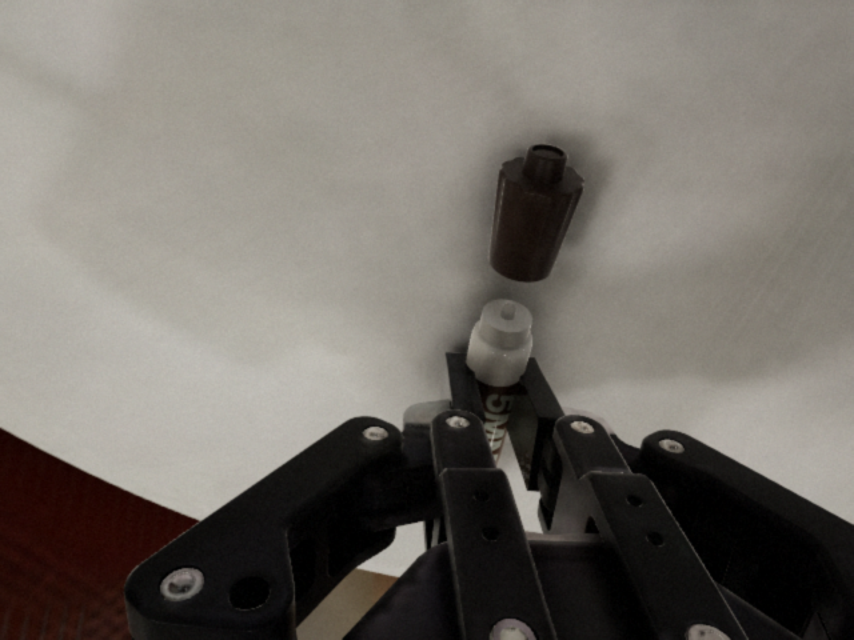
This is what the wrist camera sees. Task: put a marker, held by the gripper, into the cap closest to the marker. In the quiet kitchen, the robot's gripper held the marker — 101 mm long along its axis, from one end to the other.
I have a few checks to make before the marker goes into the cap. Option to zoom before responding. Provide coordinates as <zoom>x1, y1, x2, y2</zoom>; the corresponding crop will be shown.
<zoom>400, 240, 680, 520</zoom>
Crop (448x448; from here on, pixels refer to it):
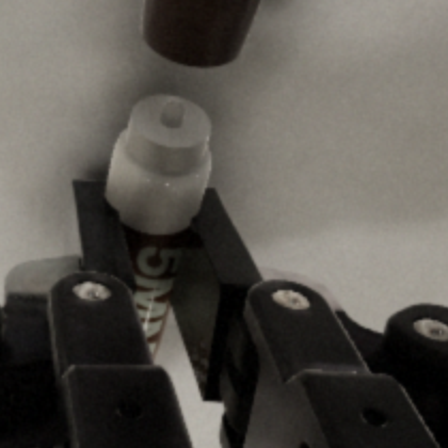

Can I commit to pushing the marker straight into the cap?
Yes. It's lined up and straight, so push it straight in.
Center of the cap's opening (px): [191, 37]
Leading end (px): [175, 102]
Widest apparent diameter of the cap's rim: 95 px
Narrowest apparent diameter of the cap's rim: 51 px
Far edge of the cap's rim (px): [197, 13]
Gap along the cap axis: 1.27 cm
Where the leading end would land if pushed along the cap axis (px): [191, 37]
